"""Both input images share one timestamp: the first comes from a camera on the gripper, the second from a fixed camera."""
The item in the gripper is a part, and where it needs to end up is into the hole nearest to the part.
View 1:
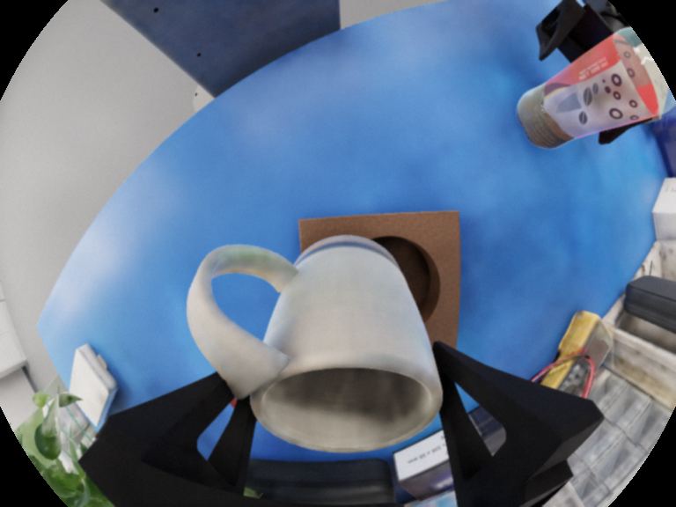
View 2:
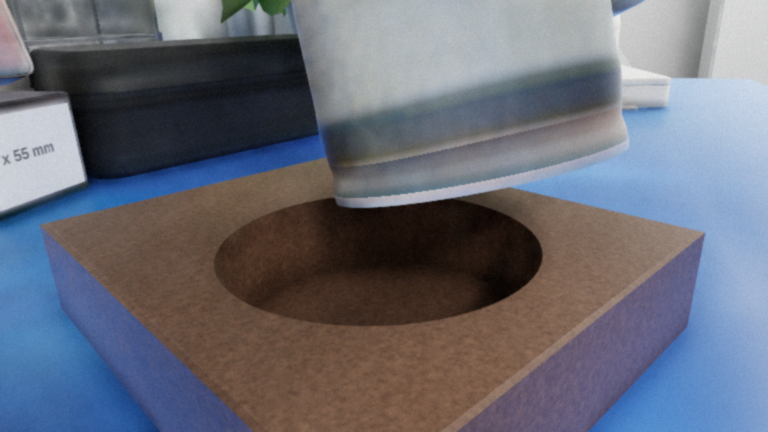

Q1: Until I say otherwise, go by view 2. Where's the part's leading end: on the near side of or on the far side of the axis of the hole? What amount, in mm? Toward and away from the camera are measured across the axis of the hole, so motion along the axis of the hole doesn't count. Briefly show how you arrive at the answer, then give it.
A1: View 2: leading end at [474, 171], hole at [378, 241]
View 1: leading end at [345, 290], hole at [389, 290]
Let g be the gap along the axis, d the offset away from view 2's camera, and s the offset to the right in view 2
s ≈ 26.2 mm
In view 2 it looks 18.9 mm out along the axis: 0.92 g + 0.39 d - 0.04 s = 18.9
In view 1 it looks -25.3 mm across the axis (right is positive): -0.98 d - 0.22 s = -25.3
Solving: g = 13.2 mm, d = 19.9 mm
So: Far side, 19.9 mm
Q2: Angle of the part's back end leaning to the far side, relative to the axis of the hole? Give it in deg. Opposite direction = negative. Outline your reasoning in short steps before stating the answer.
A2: If it were straight, the part would be seen about 74° from end-on
It's seen about 83° from end-on
Its back end leans 83 - 74 = 9° to the far side, so its leading end points to the near side
So: 9
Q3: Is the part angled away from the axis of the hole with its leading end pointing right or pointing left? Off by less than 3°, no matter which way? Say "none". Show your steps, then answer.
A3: Leading end at [474, 171]
30 mm back along its center line: [455, 64]
If it were straight, that would be at [478, 61]
The difference has a component of 22.2 px left
At about 3.75 px/mm, that's 22.2 / 3.75 = 5.9 mm
Its back end leans asin(5.9 / 30) = 11° that way, so its leading end points right
So: Right
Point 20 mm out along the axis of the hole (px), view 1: [393, 298]
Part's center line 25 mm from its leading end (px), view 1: [346, 310]
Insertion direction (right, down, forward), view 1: [0.03, -0.11, 0.99]
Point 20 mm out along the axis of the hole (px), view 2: [375, 167]
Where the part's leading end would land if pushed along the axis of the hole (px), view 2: [473, 215]
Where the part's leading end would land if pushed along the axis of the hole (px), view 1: [345, 286]
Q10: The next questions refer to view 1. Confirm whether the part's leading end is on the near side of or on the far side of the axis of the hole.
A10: Near side
